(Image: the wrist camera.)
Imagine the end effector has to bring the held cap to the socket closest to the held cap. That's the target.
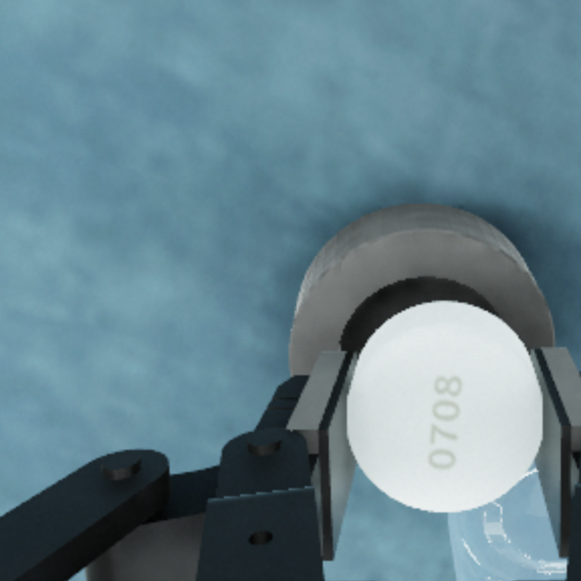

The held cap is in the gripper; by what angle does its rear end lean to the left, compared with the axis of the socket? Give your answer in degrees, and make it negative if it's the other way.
+4
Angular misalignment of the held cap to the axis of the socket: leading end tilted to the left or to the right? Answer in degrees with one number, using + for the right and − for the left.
+4
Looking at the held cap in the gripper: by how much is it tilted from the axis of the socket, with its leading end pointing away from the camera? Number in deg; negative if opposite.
+7
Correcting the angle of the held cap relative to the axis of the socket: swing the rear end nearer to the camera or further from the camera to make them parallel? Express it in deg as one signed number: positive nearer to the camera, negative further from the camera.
-7
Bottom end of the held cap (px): (444, 385)
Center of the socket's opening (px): (424, 357)
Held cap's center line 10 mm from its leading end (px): (444, 407)
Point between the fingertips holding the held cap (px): (444, 408)
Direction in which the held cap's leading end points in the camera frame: [0.00, -0.16, 0.99]
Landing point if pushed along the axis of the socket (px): (438, 355)
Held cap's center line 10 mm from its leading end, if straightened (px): (449, 412)
